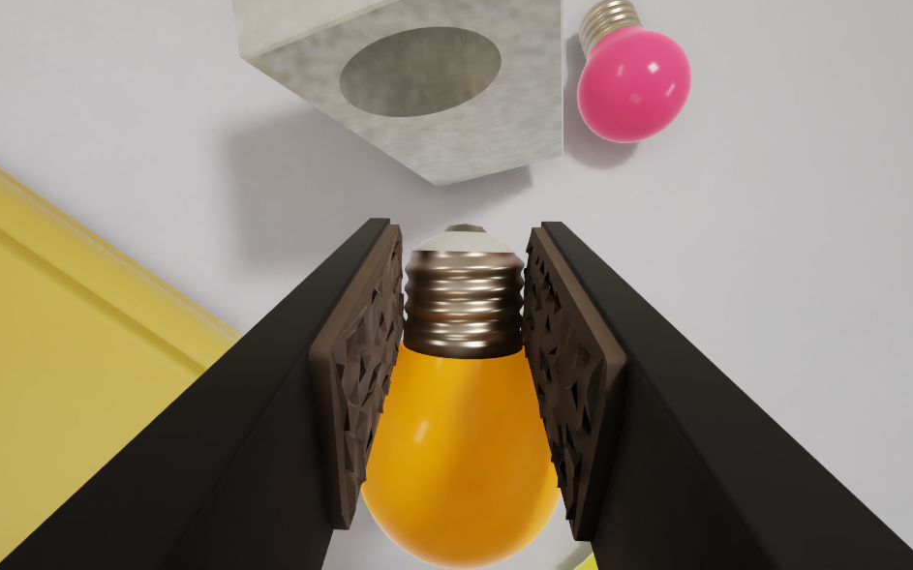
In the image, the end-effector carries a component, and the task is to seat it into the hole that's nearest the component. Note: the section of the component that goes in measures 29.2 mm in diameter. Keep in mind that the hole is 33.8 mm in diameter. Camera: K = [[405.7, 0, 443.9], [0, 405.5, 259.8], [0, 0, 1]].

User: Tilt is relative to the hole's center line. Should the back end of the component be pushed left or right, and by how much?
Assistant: Right, 11.6°
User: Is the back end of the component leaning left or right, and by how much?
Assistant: Left, 11.6°
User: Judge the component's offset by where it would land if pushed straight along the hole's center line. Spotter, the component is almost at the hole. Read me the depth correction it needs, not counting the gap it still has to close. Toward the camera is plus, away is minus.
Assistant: +2 mm
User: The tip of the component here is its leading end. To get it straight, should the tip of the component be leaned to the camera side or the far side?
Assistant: Lean it 5.0° to the far side.
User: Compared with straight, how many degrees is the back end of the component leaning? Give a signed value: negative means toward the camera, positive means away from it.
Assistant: +5.0°
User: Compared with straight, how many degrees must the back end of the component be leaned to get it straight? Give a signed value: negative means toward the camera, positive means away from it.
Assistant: -5.0°
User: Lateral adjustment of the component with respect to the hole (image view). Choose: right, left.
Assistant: Left
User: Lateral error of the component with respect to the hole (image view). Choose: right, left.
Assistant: Right
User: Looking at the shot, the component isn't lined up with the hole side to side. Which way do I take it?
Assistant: Left
